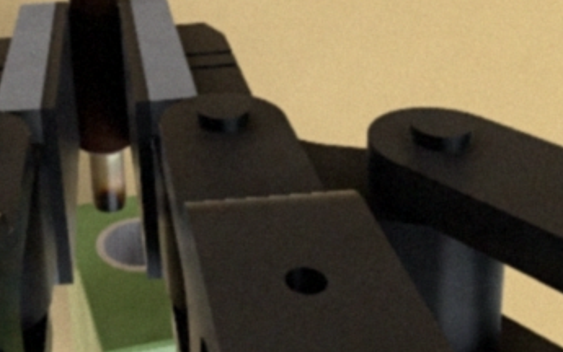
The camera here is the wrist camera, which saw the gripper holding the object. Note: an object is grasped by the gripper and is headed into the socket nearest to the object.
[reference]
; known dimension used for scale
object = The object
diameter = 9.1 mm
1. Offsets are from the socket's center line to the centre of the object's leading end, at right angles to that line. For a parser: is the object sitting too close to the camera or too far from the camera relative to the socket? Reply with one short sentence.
It is too far from the camera.
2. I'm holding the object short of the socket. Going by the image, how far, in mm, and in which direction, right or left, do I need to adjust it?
4.2 mm, right
